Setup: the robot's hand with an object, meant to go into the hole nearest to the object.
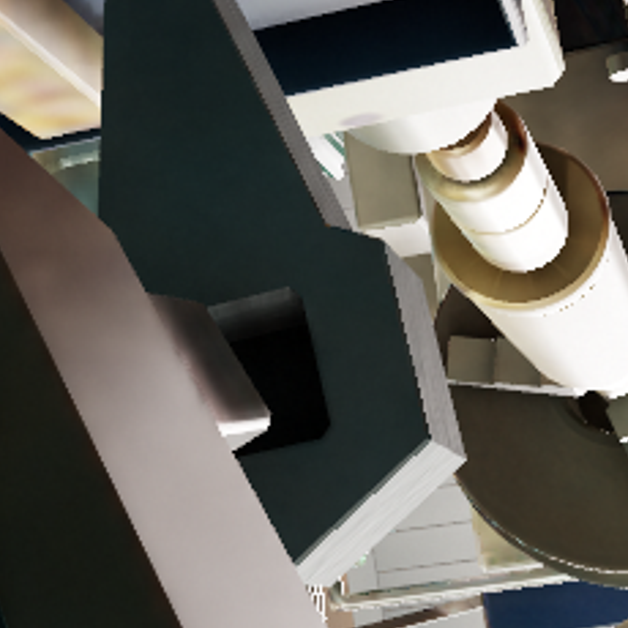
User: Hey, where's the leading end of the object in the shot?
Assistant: [171, 401]
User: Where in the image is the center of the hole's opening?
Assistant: [233, 378]
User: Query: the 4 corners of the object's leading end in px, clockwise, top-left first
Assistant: [67, 380], [201, 294], [279, 423], [141, 508]
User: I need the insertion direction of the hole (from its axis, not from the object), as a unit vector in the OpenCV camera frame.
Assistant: [0.36, 0.22, 0.91]
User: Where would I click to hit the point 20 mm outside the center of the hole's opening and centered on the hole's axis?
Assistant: [178, 353]
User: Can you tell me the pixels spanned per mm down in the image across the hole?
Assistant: 9.5
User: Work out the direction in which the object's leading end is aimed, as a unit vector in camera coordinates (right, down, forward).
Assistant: [0.31, 0.10, 0.95]
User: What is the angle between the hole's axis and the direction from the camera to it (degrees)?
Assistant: 16 deg
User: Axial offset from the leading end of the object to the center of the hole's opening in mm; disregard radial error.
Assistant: 7.5 mm
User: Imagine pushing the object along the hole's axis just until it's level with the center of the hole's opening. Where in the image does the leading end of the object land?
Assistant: [192, 409]
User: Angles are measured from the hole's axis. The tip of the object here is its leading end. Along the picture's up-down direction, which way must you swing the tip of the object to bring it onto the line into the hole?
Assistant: Downward
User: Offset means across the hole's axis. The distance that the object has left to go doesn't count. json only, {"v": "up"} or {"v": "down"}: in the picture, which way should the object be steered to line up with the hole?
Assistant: {"v": "up"}
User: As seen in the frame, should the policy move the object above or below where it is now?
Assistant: Above
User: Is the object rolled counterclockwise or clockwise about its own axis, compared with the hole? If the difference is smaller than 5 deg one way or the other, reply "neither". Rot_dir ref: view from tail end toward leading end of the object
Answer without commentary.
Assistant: counterclockwise
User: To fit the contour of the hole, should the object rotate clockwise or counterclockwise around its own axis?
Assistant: clockwise
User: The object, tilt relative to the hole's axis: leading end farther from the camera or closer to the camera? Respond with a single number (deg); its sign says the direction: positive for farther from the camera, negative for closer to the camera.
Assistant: 5
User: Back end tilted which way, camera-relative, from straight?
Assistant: Toward the camera.
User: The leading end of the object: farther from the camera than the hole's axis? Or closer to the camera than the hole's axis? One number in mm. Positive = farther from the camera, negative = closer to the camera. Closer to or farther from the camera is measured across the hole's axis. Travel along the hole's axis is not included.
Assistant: 2.9
